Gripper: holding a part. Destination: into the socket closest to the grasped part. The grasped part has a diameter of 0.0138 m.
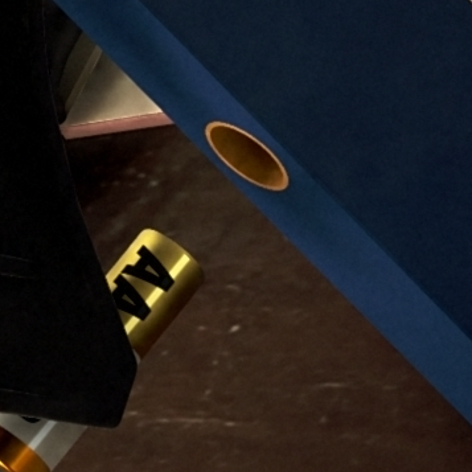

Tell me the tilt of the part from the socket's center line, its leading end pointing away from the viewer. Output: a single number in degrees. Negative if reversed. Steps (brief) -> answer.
Leading end at (175, 253)
30 mm back along its center line: (67, 386)
If it were straight, that would be at (74, 385)
The difference has a component of 6.6 px away from the viewer
At about 1.81 px/mm, that's 6.6 / 1.81 = 3.6 mm
Its back end leans asin(3.6 / 30) = 7° that way, so its leading end points toward the viewer
Final answer: -7

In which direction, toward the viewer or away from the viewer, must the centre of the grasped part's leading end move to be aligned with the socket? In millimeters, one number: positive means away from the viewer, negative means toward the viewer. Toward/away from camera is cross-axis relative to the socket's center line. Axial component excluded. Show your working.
Leading end at (175, 253), socket at (246, 156)
Gap along the axis ≈ 23.7 mm
Pushed straight in, it lands at (253, 152)
Its miss has a component of 7.2 px toward the viewer
Scale that way ≈ 2.2 px/mm
Offset = 7.2 / 2.2 = 3.3 mm
Final answer: 3.3

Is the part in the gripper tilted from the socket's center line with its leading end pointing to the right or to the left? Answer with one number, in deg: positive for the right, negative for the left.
1

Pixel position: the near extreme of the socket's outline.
(257, 142)

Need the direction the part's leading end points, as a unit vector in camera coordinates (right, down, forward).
[0.62, -0.76, 0.20]

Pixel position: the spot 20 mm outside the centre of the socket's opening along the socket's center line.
(181, 241)

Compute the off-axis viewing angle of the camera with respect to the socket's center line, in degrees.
68

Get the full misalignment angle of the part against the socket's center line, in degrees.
7
